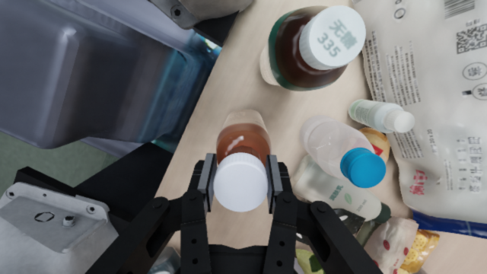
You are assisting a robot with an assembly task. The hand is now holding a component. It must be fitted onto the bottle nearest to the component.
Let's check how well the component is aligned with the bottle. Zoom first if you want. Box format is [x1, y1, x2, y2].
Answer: [190, 120, 290, 220]
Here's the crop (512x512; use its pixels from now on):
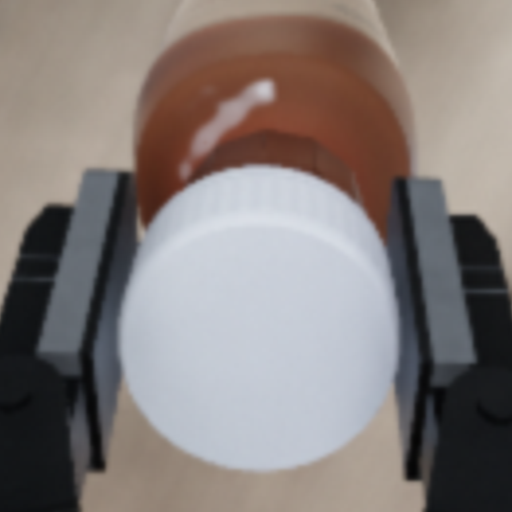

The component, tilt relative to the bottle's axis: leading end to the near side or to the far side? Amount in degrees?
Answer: 1° to the near side

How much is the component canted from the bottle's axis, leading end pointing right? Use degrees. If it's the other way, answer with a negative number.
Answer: -1

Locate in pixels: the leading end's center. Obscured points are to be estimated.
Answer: (261, 282)

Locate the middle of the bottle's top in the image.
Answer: (270, 256)

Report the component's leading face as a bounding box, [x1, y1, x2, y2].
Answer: [134, 162, 389, 395]

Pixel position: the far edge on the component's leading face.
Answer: (255, 395)

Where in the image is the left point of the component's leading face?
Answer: (134, 275)

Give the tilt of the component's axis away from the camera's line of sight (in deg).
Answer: 26

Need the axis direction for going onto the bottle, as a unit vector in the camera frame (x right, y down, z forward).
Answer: [0.02, -0.25, 0.97]

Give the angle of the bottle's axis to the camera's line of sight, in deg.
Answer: 23

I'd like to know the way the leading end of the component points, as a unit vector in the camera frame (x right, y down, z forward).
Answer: [0.01, -0.28, 0.96]

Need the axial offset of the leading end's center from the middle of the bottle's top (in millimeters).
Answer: 13.0

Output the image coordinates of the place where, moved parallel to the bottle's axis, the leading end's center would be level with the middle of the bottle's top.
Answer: (264, 249)

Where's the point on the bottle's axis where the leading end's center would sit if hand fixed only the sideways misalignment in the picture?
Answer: (268, 290)
